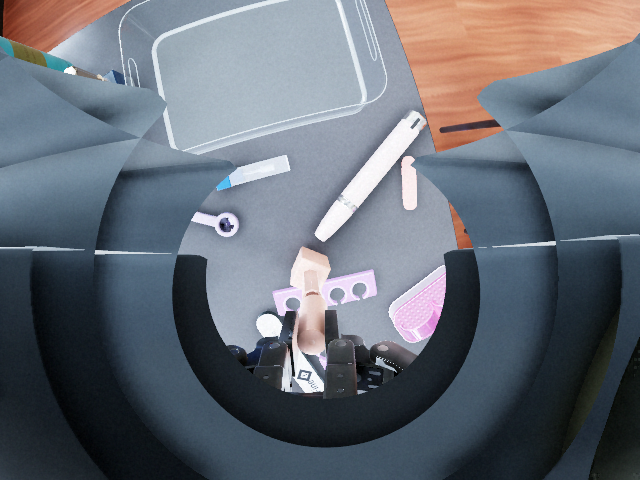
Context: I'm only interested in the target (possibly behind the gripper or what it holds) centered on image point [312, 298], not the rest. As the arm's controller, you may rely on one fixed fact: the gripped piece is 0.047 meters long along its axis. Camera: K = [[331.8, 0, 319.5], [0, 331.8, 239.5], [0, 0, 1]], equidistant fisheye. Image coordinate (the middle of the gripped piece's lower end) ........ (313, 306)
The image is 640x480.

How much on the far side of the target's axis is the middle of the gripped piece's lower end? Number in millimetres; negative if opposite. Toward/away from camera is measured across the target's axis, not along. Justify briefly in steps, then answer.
Leading end at (313, 306), target at (312, 298)
Gap along the axis ≈ 4.5 mm
Pushed straight on, it lands at (313, 304)
Its miss has a component of 6.0 px to the far side
Scale that way ≈ 1.35 px/mm
Offset = 6.0 / 1.35 = 4.4 mm
So: 4.4

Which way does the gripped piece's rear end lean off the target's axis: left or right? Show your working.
Leading end at (313, 306)
30 mm back along its center line: (312, 327)
If it were straight, that would be at (315, 327)
The difference has a component of 3.2 px left
At about 1.71 px/mm, that's 3.2 / 1.71 = 1.9 mm
Its rear end leans asin(1.9 / 30) = 4° that way, so its leading end points right
So: left

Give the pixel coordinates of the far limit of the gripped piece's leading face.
(314, 318)

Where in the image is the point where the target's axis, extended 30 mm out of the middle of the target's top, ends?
(314, 317)

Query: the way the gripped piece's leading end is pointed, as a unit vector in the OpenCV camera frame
[0.01, -0.22, 0.97]

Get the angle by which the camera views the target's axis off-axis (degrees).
23 degrees

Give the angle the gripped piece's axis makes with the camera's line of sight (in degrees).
24 degrees
